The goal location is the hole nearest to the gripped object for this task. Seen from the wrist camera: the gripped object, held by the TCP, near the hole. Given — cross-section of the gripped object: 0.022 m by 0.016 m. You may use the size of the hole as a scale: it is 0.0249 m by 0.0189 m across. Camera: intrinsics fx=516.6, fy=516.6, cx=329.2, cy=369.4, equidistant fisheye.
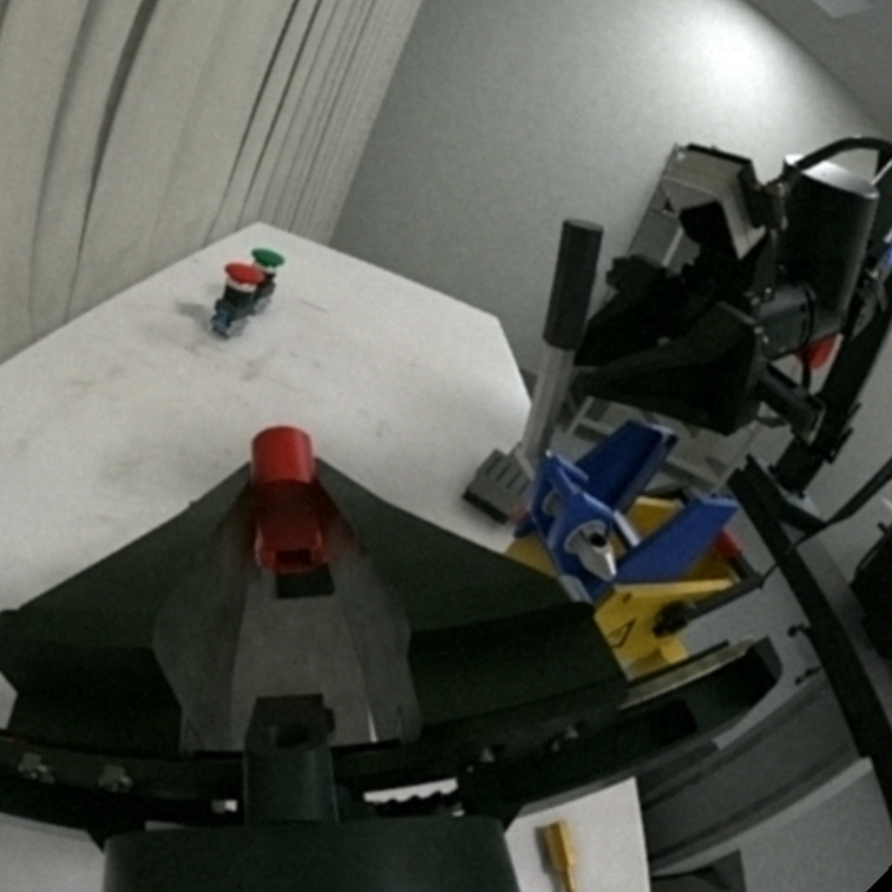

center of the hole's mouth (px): (297, 571)
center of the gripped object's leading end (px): (292, 551)
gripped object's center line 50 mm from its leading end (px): (283, 471)

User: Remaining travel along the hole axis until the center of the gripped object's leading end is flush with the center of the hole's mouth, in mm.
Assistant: Can't tell exactly from nearly end-on: about 0 to 14 mm. A side view would help.
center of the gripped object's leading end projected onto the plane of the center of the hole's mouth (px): (295, 554)

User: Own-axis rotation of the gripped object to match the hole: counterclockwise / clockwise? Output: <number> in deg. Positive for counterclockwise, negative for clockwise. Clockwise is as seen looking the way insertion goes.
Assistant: -2

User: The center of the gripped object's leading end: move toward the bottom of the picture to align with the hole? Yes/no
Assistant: yes

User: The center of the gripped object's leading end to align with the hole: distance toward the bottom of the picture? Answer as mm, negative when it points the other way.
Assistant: 5.9

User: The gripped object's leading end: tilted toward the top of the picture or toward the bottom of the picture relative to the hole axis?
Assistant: down

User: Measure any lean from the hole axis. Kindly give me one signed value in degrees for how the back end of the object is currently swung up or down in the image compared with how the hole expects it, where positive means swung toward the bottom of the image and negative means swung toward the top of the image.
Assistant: -13°

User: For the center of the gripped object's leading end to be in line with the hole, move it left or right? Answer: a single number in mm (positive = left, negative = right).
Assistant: -0.7
